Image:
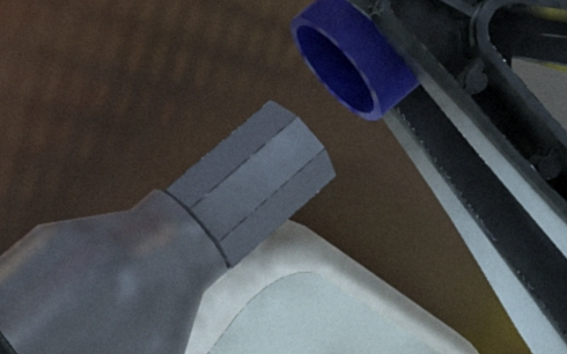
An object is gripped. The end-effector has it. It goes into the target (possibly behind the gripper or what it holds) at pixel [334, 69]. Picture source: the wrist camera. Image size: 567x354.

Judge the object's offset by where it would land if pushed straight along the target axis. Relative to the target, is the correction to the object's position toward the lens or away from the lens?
Away from the lens
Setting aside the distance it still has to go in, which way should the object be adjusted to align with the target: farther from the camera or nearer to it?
Farther
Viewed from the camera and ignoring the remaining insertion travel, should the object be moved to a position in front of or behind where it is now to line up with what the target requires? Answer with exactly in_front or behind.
behind
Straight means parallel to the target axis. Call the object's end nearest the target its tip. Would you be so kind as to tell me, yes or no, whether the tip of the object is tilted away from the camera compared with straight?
Yes
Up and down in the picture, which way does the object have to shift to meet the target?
Up
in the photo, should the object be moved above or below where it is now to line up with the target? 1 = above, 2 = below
1
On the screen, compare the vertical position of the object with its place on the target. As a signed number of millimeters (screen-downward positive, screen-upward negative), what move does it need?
-4.3 mm
